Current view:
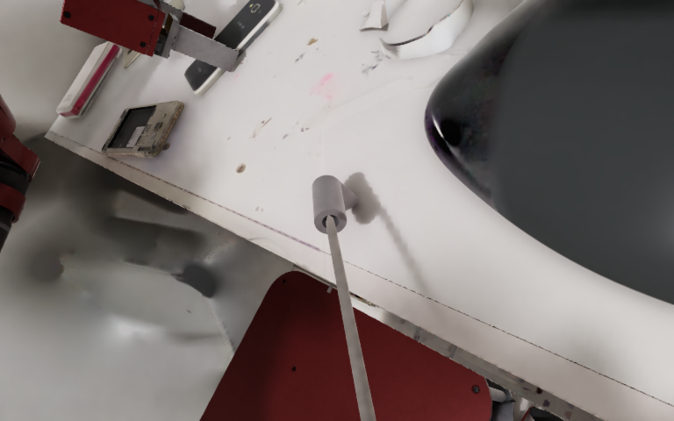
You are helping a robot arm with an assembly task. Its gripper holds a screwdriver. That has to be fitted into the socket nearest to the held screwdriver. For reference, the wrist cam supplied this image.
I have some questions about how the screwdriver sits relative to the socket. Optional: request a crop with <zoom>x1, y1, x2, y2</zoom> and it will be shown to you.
<zoom>260, 170, 360, 270</zoom>
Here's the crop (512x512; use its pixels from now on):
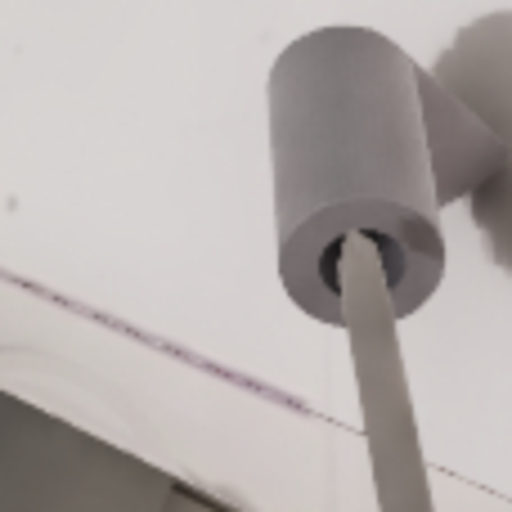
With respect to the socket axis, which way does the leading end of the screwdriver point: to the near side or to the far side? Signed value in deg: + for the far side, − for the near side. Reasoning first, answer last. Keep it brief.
Leading end at [352, 231]
30 mm back along its center line: [392, 439]
If it were straight, that would be at [375, 427]
The difference has a component of 13.9 px to the far side
At about 7.98 px/mm, that's 13.9 / 7.98 = 1.7 mm
Its tail end leans asin(1.7 / 30) = 3° that way, so its leading end points to the near side
=> -3
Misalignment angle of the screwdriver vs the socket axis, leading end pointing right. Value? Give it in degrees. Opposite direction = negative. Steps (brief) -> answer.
Leading end at [352, 231]
30 mm back along its center line: [392, 439]
If it were straight, that would be at [375, 427]
The difference has a component of 15.5 px right
At about 10.87 px/mm, that's 15.5 / 10.87 = 1.4 mm
Its tail end leans asin(1.4 / 30) = 3° that way, so its leading end points left
=> -3
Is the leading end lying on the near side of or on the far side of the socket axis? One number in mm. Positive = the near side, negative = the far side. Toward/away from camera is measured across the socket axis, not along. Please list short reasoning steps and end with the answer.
Leading end at [352, 231], socket at [362, 265]
Gap along the axis ≈ 5.8 mm
Pushed straight in, it lands at [348, 198]
Its miss has a component of 67.8 px to the near side
Scale that way ≈ 7.39 px/mm
Offset = 67.8 / 7.39 = 9.2 mm
=> 9.2
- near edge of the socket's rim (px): [358, 230]
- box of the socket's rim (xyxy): [319, 230, 406, 299]
